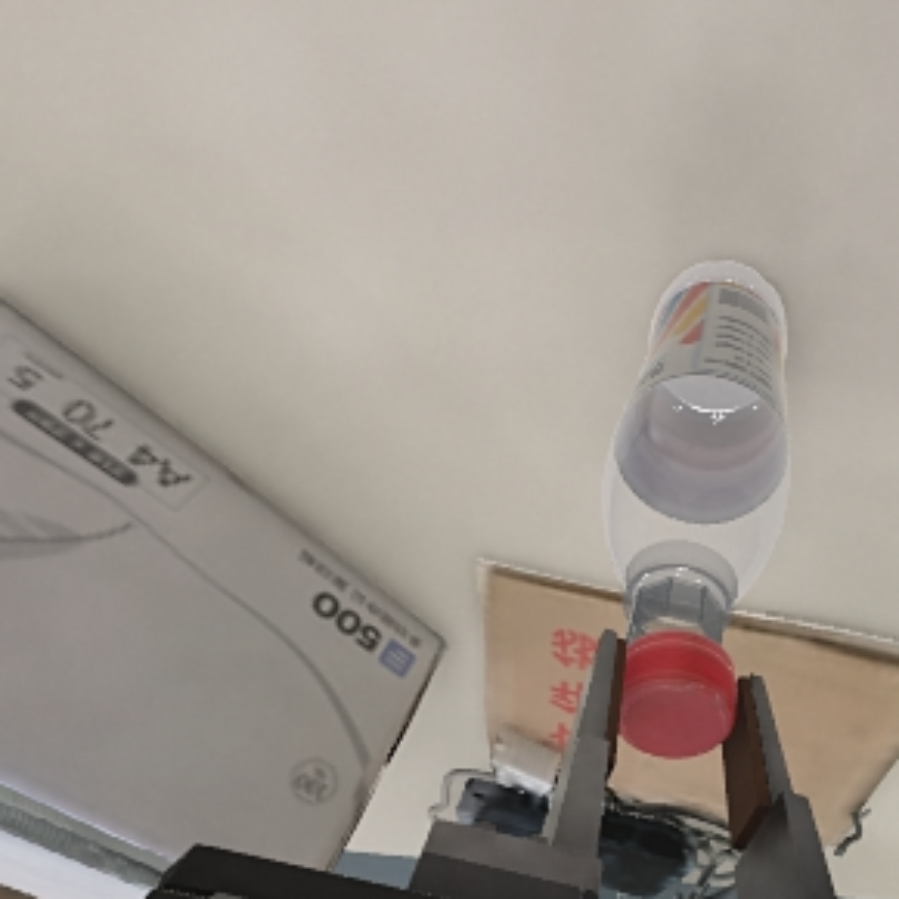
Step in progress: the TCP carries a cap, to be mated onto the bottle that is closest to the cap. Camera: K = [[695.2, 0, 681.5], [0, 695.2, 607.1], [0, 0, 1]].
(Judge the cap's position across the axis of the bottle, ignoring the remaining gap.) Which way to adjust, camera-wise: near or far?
Near.
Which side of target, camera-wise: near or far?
Far.
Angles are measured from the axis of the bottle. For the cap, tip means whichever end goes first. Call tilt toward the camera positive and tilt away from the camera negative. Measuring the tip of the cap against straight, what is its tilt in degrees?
-5°
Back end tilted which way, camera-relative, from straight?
Toward the camera.
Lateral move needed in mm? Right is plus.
-2.2 mm
